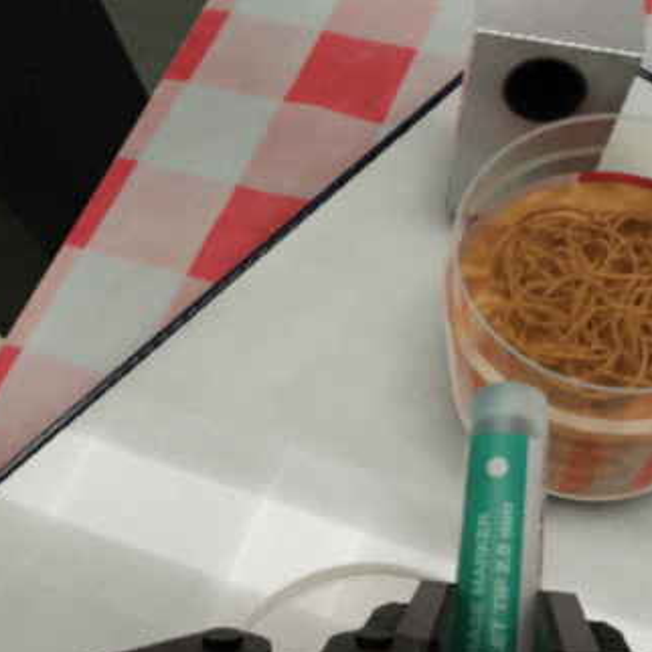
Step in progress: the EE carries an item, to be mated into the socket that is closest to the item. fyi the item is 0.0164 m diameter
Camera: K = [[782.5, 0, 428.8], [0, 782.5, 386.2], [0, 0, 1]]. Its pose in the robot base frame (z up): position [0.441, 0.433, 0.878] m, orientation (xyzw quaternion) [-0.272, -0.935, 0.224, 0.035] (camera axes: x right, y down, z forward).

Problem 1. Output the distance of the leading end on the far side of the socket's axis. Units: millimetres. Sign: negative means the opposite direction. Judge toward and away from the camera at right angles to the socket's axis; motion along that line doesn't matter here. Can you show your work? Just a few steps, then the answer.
Leading end at (511, 394), socket at (544, 91)
Gap along the axis ≈ 91.0 mm
Pushed straight in, it lands at (535, 79)
Its miss has a component of 12.3 px nearer to the camera
Scale that way ≈ 3.0 px/mm
Offset = 12.3 / 3.0 = 4.1 mm
=> -4.1

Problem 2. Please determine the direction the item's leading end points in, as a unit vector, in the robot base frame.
[-0.61, -0.79, 0.02]

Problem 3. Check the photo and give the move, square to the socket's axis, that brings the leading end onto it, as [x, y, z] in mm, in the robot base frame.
[-2.1, 1.6, -4.1]

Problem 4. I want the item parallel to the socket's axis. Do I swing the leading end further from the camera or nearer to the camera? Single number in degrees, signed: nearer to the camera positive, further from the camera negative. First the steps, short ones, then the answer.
If it were straight, the item would be seen about 64° from end-on
It's seen about 65° from end-on
Its back end leans 65 - 64 = 1° further from the camera, so its leading end points nearer to the camera
=> -1

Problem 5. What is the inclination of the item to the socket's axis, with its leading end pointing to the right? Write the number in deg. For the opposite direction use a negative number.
0

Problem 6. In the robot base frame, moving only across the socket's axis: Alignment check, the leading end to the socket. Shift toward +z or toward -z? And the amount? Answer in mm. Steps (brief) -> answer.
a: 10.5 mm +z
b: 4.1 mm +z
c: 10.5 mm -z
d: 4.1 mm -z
Move to the right ≈ 2.6 mm, along [-0.79, 0.62, 0.01]
Move further from the camera ≈ 4.1 mm, along [-0.01, 0.01, -1.00]
z: 2.6 × 0.01 + 4.1 × -1.0 = -4.1 mm
=> d

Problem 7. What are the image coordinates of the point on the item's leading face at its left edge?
(474, 391)

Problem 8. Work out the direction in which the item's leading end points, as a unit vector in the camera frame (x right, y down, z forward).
[0.11, -0.90, 0.41]

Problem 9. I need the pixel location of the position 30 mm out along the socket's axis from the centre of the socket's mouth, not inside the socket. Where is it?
(538, 180)

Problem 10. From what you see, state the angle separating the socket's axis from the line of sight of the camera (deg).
43

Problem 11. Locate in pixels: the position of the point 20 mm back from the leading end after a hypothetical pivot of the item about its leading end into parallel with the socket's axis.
(504, 484)

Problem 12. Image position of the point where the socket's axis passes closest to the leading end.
(522, 403)
